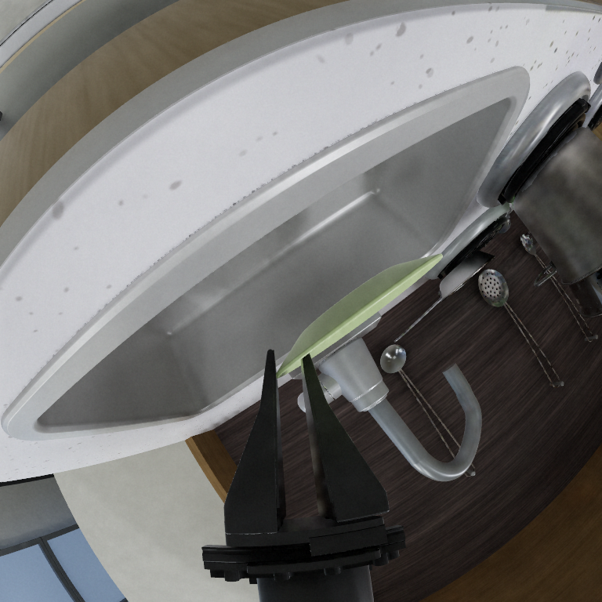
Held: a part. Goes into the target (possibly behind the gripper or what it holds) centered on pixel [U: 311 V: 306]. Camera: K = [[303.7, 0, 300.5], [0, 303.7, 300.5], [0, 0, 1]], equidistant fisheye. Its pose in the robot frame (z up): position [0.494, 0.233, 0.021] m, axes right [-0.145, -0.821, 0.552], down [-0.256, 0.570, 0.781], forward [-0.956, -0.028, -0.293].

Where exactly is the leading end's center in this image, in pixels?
(349, 302)
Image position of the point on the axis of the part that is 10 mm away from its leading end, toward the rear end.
(361, 319)
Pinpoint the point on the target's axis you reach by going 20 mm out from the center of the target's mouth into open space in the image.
(336, 341)
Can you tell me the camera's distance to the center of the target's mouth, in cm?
14.3 cm
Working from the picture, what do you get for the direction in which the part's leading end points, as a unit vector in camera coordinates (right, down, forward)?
[-0.57, -0.80, 0.20]
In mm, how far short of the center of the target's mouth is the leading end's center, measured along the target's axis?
7 mm
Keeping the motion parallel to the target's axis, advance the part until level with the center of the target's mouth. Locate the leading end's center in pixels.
(340, 291)
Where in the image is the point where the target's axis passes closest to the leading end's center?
(320, 319)
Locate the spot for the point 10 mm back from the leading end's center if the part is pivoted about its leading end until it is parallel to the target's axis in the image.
(361, 318)
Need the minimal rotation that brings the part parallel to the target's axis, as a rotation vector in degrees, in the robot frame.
[0, 5, 0]
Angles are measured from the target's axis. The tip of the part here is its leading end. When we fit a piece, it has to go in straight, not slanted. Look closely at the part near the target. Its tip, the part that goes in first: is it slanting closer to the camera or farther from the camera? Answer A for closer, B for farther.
A
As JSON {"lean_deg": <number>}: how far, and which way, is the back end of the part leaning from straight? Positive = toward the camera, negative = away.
{"lean_deg": -5}
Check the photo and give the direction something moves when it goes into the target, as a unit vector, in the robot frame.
[0.00, 0.00, -1.00]
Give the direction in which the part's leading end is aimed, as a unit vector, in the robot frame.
[0.10, 0.00, -1.00]
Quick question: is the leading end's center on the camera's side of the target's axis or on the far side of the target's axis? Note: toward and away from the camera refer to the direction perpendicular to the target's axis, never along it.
Far side
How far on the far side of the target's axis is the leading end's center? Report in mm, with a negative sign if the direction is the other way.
10
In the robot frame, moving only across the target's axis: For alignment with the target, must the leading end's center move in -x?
No
